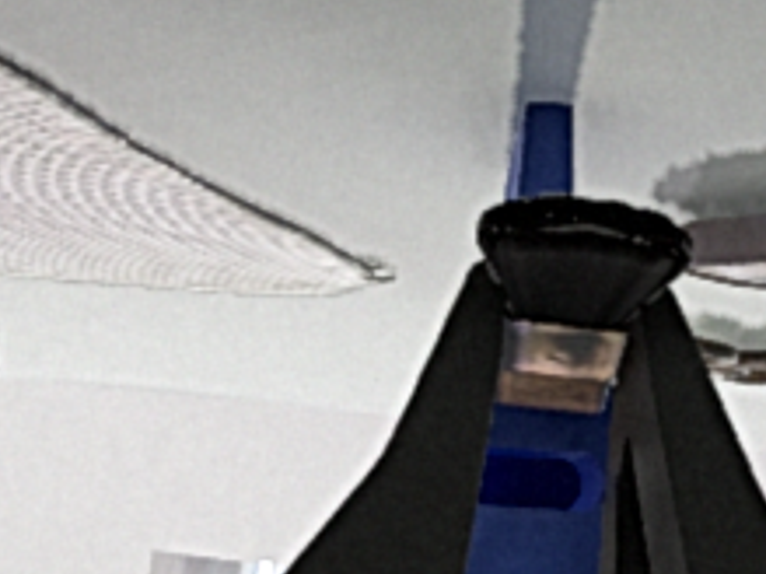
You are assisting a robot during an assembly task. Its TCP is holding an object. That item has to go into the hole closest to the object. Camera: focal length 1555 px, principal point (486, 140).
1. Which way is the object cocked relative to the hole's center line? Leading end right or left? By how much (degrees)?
left, 0.8 degrees

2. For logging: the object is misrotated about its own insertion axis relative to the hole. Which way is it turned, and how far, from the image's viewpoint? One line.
clockwise 3.4 degrees

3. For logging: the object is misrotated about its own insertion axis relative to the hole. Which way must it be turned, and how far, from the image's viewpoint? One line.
counterclockwise 3.4 degrees

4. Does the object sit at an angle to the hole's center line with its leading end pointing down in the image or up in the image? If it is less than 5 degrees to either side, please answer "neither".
down

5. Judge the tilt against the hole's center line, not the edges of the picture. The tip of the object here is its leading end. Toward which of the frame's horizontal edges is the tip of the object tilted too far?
Toward the bottom edge

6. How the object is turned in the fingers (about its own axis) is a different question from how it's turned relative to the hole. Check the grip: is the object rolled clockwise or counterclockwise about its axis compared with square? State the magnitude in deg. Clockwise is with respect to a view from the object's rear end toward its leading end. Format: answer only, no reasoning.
counterclockwise, 0.5 degrees

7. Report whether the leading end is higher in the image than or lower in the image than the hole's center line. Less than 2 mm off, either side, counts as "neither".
higher

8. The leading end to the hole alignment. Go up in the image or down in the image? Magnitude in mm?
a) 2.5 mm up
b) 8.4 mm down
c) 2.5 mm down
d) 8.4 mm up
b

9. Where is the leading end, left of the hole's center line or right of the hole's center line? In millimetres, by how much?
right, 1.1 mm

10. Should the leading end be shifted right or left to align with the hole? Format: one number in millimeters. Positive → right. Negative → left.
-1.1

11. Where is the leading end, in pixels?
(548, 397)

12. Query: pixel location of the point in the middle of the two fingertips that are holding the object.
(564, 309)

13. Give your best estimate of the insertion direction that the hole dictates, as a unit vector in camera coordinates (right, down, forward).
[-0.04, 0.23, 0.97]

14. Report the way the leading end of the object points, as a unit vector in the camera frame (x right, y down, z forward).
[-0.06, 0.53, 0.85]

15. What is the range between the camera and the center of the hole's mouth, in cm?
18.0 cm

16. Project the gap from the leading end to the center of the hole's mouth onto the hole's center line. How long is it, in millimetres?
Can't tell exactly when looking along the axis: roughly 0 to 18 mm. A look from the side would settle it.

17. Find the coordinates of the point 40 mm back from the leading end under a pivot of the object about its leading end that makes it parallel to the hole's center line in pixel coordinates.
(588, 364)

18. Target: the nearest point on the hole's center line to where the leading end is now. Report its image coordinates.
(538, 477)

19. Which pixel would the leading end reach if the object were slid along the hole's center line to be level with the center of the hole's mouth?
(541, 403)
